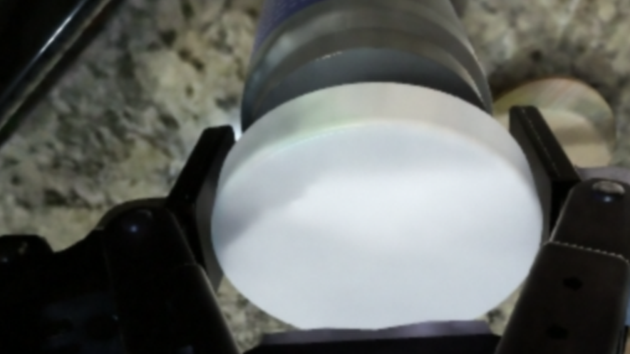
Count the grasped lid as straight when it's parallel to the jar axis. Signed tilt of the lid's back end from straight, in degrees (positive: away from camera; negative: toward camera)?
+8°
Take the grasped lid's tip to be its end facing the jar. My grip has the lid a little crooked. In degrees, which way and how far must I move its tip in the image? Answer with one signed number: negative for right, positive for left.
3°
